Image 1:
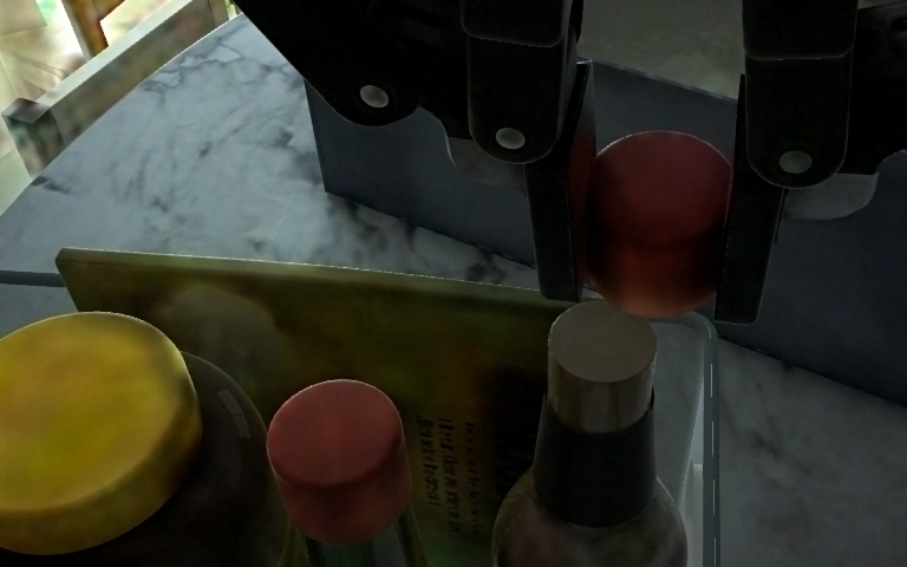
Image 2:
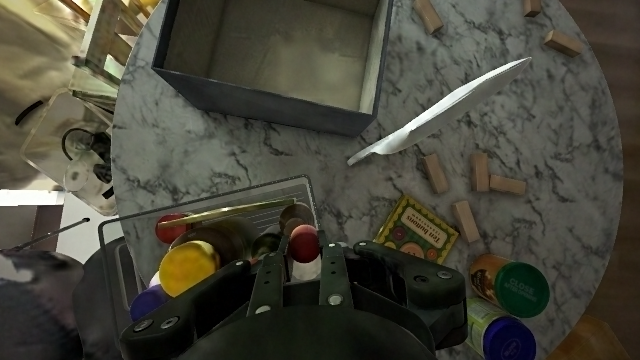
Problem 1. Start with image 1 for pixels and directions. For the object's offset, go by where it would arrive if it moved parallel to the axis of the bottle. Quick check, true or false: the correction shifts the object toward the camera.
False
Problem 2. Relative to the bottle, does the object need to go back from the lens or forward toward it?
Back from the lens, 4.2 mm.
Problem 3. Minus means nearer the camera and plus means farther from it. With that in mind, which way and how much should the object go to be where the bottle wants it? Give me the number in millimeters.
+4.2 mm
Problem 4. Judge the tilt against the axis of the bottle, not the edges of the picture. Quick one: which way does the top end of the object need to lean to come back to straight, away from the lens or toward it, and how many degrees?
Away from the lens, 9°
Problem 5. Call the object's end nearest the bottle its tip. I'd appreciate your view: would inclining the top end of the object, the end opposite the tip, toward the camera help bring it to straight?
No
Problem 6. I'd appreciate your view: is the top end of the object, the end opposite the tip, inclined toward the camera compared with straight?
Yes
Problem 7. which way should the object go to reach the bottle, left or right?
left
